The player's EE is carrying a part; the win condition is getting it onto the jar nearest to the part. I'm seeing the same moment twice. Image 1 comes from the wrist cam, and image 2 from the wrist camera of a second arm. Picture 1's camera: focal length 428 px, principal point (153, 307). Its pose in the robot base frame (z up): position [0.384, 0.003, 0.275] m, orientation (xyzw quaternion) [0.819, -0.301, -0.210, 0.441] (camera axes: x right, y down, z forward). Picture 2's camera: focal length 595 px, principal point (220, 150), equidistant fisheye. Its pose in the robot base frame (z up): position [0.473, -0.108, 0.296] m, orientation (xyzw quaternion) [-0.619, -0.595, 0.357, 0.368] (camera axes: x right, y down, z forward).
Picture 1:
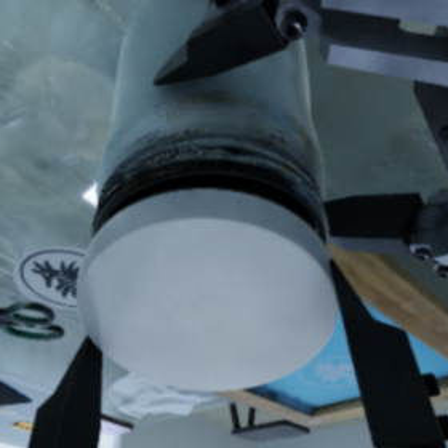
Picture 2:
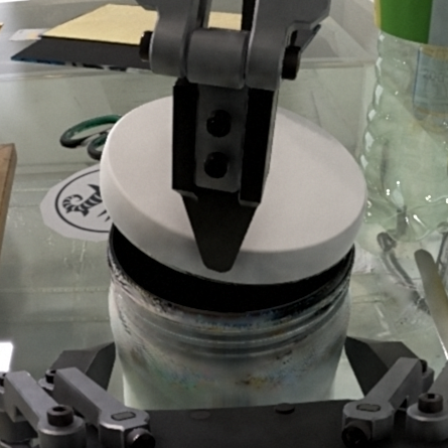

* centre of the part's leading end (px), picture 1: (203, 296)
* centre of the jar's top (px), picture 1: (205, 260)
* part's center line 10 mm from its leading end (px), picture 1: (202, 317)
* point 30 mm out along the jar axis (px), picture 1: (204, 331)
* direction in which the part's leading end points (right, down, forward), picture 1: [0.12, -0.73, 0.68]
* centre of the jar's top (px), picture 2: (230, 229)
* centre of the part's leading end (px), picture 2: (232, 189)
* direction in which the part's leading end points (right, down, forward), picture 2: [-0.17, 0.82, 0.55]
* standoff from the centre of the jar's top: 16 mm
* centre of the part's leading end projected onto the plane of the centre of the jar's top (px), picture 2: (232, 228)
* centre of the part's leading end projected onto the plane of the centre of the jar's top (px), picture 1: (204, 260)
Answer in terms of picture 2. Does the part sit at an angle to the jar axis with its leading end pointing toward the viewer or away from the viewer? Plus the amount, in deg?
away, 5 degrees
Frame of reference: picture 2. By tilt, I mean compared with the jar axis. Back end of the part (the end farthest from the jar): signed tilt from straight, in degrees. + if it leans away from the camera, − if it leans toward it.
-5°
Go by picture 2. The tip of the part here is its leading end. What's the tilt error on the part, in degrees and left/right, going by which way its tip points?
10° left
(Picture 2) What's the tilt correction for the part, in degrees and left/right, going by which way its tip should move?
10° right
